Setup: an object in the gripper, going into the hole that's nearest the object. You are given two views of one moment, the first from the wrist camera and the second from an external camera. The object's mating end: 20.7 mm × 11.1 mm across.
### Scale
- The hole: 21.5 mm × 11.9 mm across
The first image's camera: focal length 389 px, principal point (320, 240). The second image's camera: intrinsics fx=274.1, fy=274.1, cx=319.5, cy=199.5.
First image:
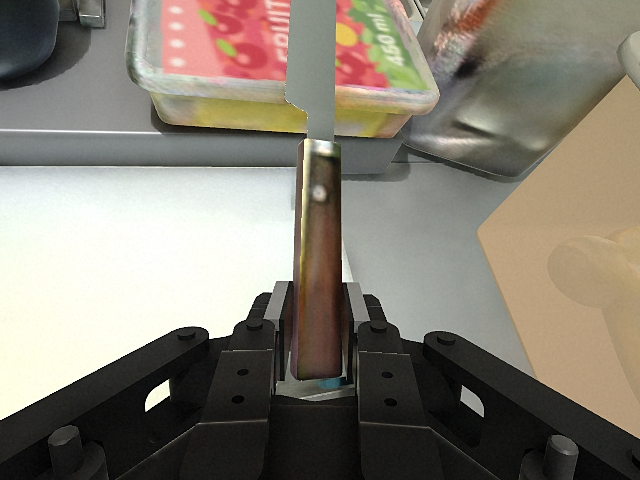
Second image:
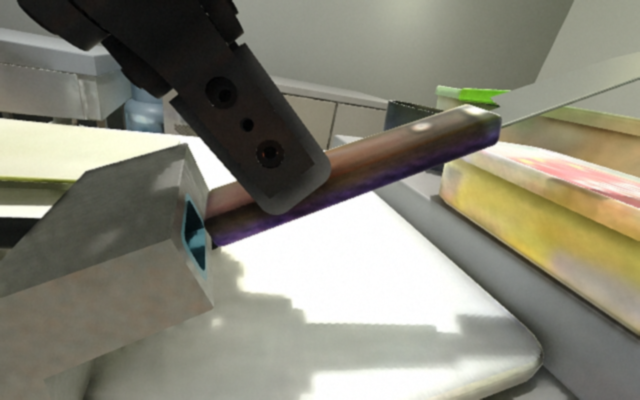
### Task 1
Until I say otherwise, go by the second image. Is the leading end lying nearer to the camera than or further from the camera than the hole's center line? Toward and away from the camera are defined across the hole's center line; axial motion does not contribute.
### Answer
Further
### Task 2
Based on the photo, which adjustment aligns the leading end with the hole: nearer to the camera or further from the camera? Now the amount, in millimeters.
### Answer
Nearer, 13.0 mm
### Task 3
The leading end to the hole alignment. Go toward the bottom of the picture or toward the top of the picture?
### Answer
Down
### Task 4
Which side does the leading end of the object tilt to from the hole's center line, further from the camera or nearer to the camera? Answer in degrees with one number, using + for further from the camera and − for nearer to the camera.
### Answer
+6
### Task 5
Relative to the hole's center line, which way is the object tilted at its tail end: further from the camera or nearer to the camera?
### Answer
Nearer
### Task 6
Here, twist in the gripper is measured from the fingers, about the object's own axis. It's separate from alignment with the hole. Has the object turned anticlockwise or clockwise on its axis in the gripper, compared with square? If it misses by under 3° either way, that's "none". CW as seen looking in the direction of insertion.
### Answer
Anticlockwise
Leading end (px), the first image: (316, 377)
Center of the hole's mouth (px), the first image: (349, 379)
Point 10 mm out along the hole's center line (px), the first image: (346, 354)
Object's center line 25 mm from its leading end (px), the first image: (317, 315)
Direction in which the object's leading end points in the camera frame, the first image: [-0.01, 1.00, -0.07]
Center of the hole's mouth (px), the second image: (196, 233)
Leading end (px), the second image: (210, 218)
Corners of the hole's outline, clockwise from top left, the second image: (188, 196), (205, 228), (205, 275), (183, 239)
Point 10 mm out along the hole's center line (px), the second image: (232, 220)
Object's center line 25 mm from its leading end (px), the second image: (285, 192)
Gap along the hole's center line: 2.3 mm
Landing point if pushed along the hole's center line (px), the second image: (202, 221)
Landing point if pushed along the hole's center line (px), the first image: (316, 382)
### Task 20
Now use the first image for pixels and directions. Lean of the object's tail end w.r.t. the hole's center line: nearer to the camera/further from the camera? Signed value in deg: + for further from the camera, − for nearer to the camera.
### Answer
-2
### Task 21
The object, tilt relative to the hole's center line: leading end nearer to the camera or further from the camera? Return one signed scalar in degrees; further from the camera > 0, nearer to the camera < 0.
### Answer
+2
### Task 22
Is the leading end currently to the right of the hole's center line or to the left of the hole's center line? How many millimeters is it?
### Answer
Left, 13.3 mm
